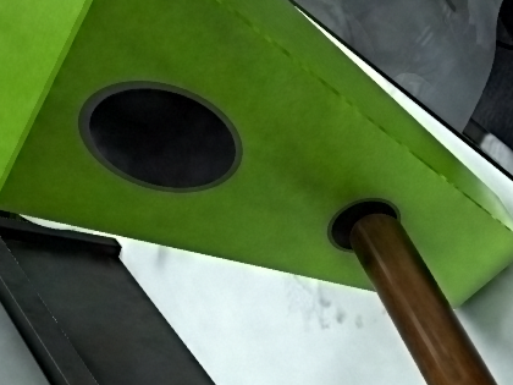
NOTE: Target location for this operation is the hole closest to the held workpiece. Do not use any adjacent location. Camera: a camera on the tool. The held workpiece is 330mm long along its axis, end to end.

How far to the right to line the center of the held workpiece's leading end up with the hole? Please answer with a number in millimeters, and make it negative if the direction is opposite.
-1.5

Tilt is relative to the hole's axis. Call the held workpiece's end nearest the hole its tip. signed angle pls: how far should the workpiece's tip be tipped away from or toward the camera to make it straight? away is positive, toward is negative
-13°

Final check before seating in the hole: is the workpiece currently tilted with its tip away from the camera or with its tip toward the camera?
It is tilted with its tip 13° away from the camera.
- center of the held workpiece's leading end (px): (375, 233)
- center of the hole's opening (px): (365, 227)
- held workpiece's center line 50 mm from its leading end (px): (449, 360)
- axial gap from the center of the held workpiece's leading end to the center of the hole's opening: 3.3 mm
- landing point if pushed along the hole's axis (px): (370, 224)
